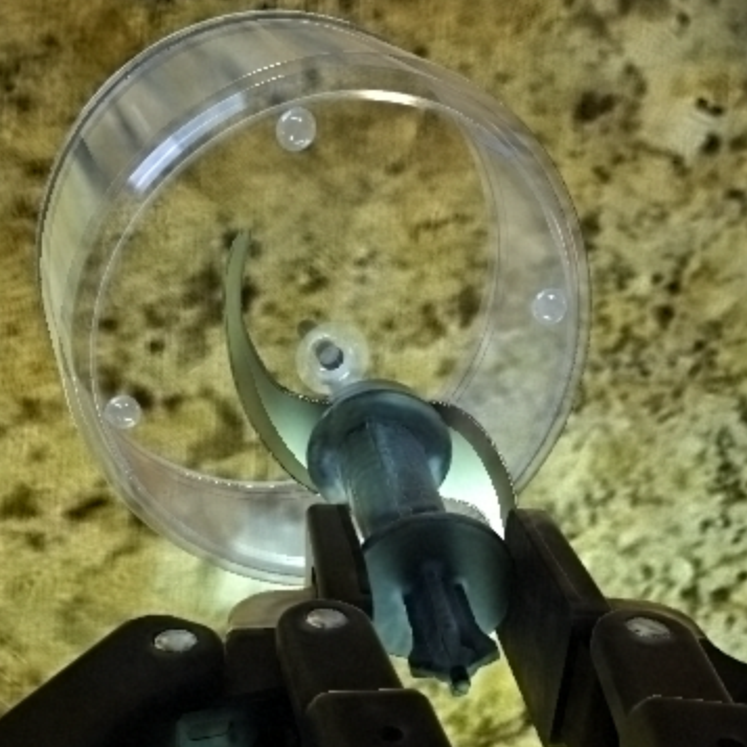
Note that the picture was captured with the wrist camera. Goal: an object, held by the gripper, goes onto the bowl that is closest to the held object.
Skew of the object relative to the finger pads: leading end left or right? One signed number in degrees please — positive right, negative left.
-3
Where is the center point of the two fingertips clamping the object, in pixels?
(422, 560)
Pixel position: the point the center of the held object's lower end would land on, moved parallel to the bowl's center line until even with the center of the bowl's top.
(366, 426)
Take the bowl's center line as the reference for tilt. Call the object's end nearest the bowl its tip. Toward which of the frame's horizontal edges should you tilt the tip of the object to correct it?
Toward the bottom edge
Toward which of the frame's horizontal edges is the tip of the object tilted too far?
Toward the top edge
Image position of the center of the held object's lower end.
(372, 435)
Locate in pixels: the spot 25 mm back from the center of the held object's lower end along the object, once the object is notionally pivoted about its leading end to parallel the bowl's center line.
(401, 480)
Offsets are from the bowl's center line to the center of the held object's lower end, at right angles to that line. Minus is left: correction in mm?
-5.9 mm
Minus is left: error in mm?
5.9 mm
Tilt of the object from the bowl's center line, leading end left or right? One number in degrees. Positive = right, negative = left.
3
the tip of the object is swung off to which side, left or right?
right
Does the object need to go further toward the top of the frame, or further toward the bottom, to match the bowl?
Further toward the top
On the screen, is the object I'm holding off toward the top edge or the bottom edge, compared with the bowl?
bottom
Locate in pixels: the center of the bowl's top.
(341, 359)
